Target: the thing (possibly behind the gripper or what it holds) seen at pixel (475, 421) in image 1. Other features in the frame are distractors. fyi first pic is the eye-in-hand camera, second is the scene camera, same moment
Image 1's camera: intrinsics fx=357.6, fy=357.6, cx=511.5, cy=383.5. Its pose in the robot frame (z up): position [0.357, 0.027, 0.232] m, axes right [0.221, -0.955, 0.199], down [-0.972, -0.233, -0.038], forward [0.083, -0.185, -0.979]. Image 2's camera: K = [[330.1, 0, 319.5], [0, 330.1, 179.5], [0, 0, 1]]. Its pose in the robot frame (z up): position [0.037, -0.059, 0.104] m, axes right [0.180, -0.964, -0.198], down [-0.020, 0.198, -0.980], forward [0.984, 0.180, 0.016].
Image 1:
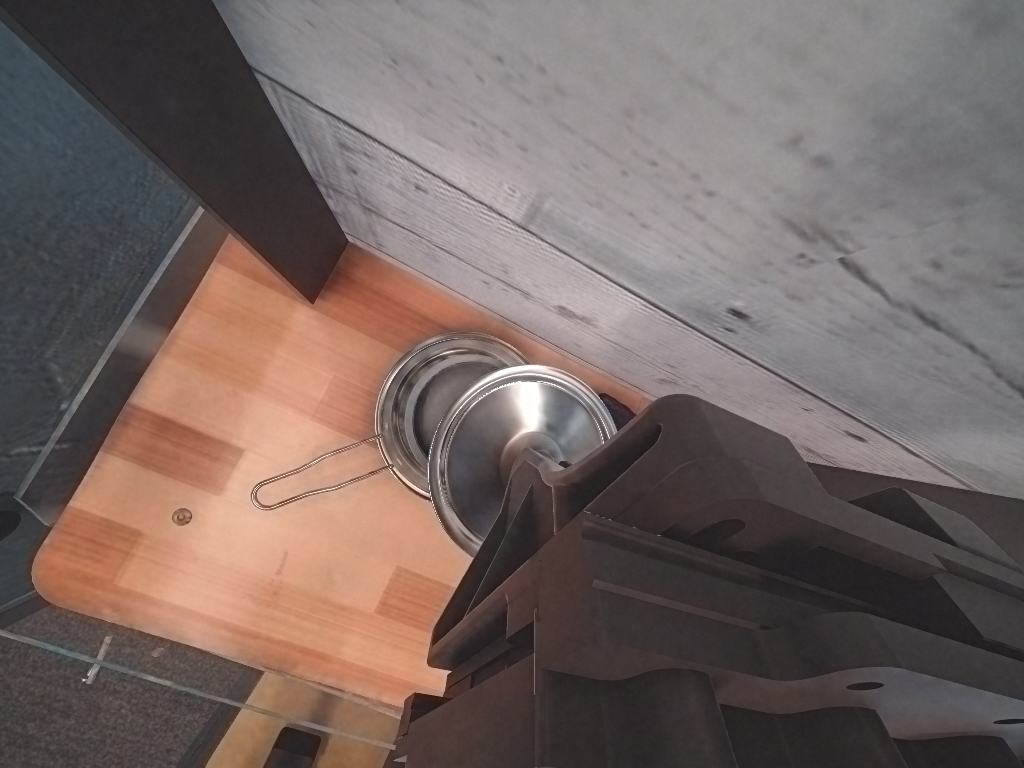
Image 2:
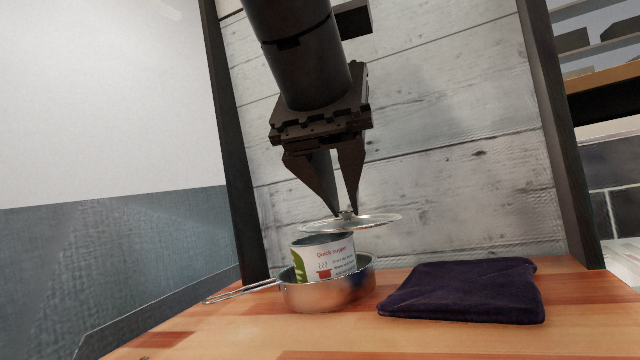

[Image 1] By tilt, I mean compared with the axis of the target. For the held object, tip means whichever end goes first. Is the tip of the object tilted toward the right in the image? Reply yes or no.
no
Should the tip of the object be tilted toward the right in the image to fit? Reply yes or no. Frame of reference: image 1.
yes
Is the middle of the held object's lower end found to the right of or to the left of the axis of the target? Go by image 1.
Right
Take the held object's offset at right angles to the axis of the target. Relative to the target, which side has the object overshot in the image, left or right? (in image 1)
Right
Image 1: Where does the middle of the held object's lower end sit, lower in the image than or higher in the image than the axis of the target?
Lower
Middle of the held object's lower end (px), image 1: [529, 464]
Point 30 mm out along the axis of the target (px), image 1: [482, 426]
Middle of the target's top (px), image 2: [321, 237]
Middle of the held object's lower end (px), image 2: [348, 225]
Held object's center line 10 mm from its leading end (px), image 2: [346, 214]
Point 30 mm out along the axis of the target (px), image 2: [315, 206]
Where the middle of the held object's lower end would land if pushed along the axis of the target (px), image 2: [350, 234]
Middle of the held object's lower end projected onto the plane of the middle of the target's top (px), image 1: [525, 461]
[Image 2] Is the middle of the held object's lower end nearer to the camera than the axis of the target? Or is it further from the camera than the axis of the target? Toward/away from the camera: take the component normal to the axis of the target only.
Nearer
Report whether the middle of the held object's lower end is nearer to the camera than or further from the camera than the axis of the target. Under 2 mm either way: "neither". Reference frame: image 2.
Nearer
